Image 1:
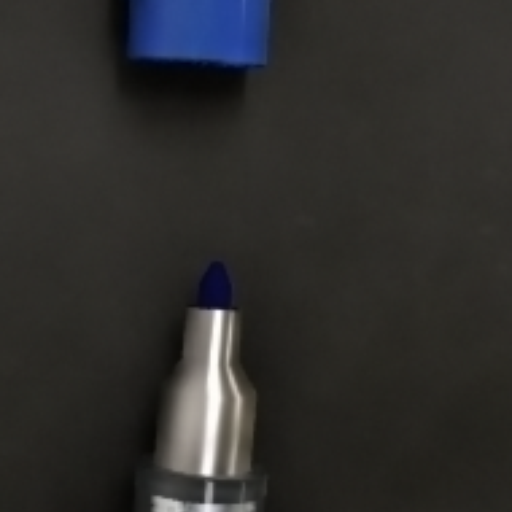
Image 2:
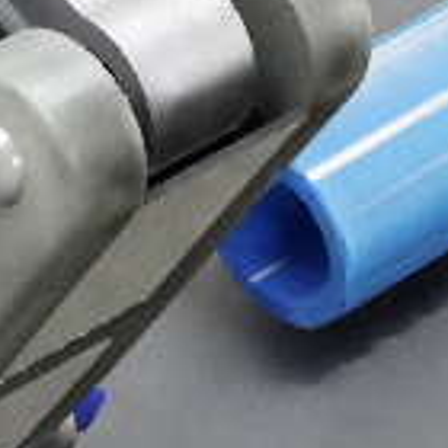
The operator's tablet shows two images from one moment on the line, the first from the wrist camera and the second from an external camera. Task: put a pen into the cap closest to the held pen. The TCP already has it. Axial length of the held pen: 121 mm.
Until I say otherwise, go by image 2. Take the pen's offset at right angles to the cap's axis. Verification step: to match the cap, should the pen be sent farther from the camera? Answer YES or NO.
YES
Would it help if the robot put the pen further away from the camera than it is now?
Yes
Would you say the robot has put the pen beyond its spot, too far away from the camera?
No
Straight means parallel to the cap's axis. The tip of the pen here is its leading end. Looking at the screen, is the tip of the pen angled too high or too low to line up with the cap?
Too low
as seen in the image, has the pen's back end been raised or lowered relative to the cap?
it's been raised.
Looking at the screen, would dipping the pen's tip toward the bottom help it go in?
No
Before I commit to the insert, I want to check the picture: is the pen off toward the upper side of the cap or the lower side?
It's off toward the lower side in the picture.
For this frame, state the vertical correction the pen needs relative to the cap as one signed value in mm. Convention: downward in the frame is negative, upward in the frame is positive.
+3.7 mm
